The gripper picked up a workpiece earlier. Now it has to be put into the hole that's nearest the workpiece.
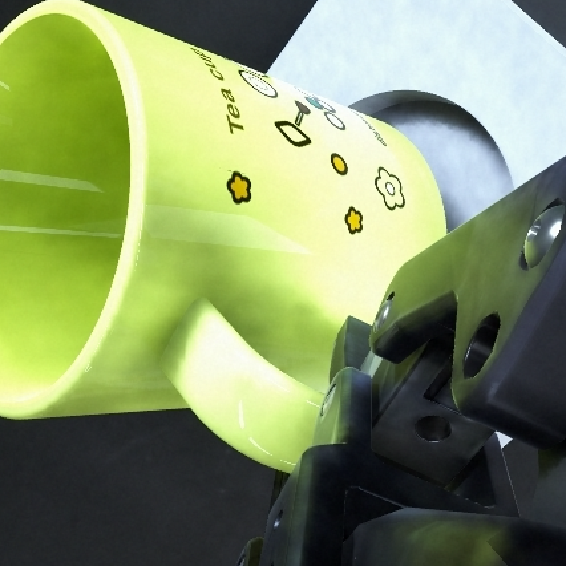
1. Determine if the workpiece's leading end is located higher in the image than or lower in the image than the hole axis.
lower
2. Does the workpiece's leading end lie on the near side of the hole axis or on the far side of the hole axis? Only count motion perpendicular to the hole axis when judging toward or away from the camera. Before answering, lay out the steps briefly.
Leading end at (332, 255), hole at (380, 238)
Gap along the axis ≈ 3.7 mm
Pushed straight in, it lands at (340, 257)
Its miss has a component of 35.3 px to the far side
Scale that way ≈ 2.69 px/mm
Offset = 35.3 / 2.69 = 13.1 mm
=> far side
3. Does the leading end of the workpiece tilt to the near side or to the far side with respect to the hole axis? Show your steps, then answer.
If it were straight, the workpiece would be seen about 39° from end-on
It's seen about 43° from end-on
Its back end leans 43 - 39 = 4° to the far side, so its leading end points to the near side
=> near side
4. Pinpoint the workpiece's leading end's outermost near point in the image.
(446, 281)
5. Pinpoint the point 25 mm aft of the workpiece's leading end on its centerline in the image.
(270, 245)
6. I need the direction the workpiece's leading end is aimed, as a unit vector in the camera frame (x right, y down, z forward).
[0.64, 0.08, 0.77]
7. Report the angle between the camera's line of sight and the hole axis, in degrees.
36°
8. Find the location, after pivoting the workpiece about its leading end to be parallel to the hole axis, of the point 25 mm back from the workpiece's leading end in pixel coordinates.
(275, 245)
